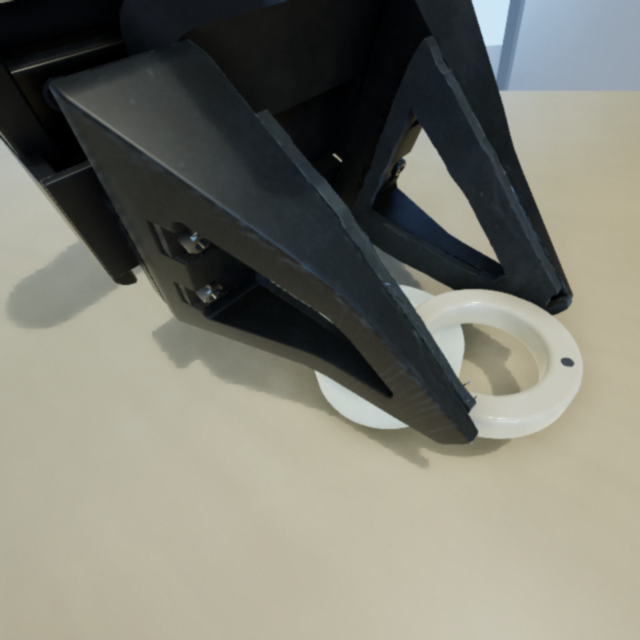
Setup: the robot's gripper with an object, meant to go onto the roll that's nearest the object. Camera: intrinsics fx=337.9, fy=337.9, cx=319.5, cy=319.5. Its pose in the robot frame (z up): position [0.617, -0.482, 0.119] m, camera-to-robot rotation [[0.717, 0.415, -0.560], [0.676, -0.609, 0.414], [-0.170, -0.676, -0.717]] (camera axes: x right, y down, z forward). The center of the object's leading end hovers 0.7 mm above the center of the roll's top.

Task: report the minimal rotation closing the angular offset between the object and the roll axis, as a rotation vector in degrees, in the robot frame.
[0, -1, 0]
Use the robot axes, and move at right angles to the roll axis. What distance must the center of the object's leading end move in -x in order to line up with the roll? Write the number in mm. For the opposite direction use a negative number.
25.6
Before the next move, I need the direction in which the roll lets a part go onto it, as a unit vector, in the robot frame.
[0.00, 0.00, -1.00]
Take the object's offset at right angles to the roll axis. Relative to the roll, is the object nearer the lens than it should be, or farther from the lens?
Nearer
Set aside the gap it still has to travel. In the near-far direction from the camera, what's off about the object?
It's too near the camera.
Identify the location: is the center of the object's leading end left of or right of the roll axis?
right
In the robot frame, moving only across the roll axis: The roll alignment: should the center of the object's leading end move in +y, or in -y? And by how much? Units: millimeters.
-y, 4.2 mm
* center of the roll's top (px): (382, 332)
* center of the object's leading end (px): (477, 364)
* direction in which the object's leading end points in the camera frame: [0.16, 0.67, 0.72]
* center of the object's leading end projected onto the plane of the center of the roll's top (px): (477, 366)
